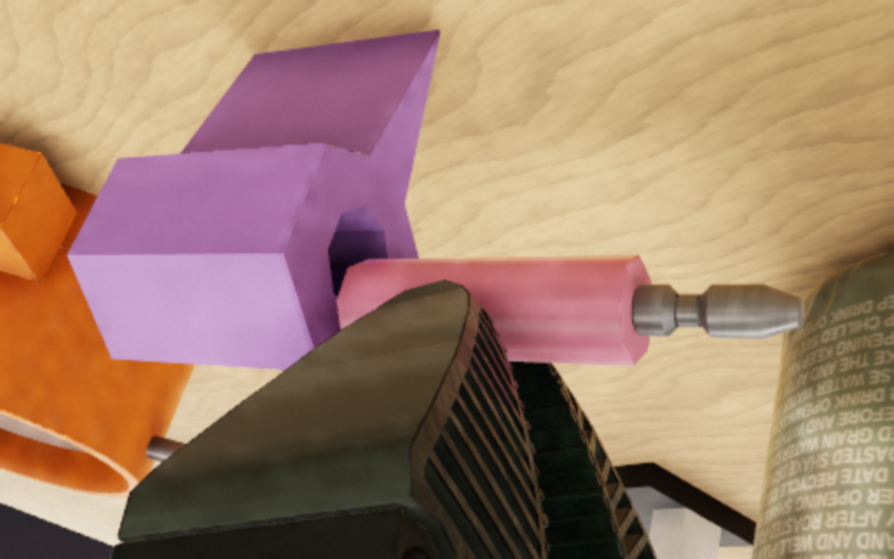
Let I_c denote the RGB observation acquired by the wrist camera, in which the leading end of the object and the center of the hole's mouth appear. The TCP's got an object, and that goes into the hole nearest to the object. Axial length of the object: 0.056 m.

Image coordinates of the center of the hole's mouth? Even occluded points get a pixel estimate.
(359, 260)

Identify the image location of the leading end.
(362, 306)

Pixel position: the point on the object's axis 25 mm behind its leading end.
(534, 308)

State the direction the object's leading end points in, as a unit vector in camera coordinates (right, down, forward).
[-0.88, 0.00, 0.48]

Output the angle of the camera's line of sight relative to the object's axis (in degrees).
57

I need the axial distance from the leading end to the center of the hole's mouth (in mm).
2

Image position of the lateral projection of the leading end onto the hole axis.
(370, 260)

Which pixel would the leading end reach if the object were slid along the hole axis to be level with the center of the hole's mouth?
(351, 306)

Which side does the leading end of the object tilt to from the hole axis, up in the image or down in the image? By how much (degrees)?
1° down

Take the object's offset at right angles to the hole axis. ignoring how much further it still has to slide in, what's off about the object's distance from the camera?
it's too close

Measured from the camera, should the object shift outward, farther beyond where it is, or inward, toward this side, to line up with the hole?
Outward
